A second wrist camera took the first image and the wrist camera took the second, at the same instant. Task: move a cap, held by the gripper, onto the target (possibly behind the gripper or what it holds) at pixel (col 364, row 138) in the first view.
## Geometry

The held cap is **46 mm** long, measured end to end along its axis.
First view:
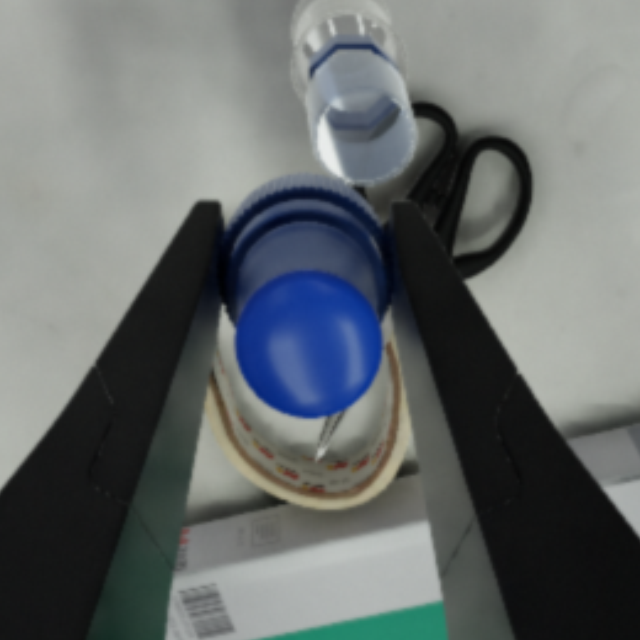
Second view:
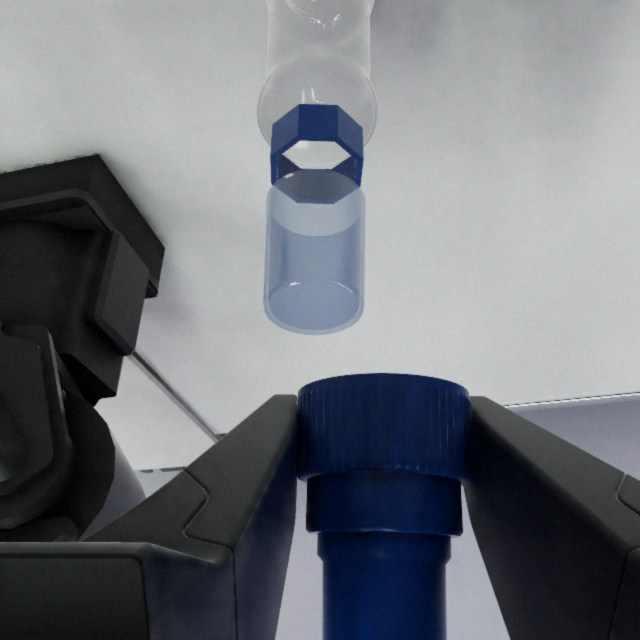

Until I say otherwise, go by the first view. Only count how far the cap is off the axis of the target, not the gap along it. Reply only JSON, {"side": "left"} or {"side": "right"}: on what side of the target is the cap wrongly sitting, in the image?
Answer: {"side": "left"}
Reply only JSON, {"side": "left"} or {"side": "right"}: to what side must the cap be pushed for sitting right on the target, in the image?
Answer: {"side": "right"}
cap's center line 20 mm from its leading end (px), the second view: [383, 521]
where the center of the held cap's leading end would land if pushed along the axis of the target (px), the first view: [304, 198]
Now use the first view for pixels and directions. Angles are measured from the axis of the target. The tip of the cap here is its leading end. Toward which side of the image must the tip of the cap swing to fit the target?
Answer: Right
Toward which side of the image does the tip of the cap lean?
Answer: Left
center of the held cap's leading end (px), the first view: [304, 254]
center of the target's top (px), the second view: [313, 310]
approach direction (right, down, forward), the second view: [0.01, -0.84, 0.55]
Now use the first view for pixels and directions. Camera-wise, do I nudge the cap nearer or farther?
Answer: nearer
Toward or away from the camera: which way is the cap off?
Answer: Away from the camera
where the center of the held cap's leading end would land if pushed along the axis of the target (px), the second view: [377, 273]
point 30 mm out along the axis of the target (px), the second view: [310, 451]
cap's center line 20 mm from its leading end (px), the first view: [306, 287]
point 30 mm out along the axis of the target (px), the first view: [376, 197]
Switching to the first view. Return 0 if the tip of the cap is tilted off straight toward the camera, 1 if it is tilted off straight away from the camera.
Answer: 1
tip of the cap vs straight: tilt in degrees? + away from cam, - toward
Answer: +12°
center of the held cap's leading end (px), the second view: [382, 394]
